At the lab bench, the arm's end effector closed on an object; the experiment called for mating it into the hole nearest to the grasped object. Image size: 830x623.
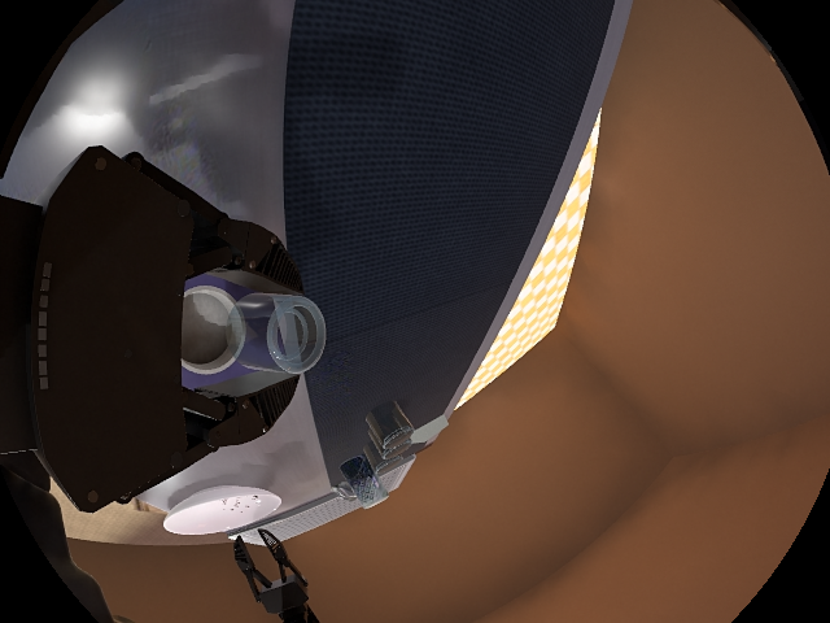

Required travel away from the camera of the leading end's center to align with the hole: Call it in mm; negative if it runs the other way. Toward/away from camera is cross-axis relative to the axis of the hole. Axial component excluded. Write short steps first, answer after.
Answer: Leading end at (258, 331), hole at (206, 330)
Gap along the axis ≈ 10.3 mm
Pushed straight in, it lands at (253, 330)
Its miss has a component of 46.4 px farther from the camera
Scale that way ≈ 1.39 px/mm
Offset = 46.4 / 1.39 = 33.4 mm
Final answer: -33.4
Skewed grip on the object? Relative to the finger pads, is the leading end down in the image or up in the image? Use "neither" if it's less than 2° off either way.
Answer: neither
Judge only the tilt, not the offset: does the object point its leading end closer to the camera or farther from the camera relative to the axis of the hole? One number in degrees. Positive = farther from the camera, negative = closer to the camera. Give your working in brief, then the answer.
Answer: Leading end at (258, 331)
30 mm back along its center line: (286, 333)
If it were straight, that would be at (276, 333)
The difference has a component of 10.4 px farther from the camera
At about 1.52 px/mm, that's 10.4 / 1.52 = 6.8 mm
Its back end leans asin(6.8 / 30) = 13° that way, so its leading end points closer to the camera
Final answer: -13
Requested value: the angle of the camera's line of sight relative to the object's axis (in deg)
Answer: 34°
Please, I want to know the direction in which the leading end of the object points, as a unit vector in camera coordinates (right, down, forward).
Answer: [-0.89, -0.01, 0.45]
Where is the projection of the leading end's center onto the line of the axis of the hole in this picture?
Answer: (209, 330)
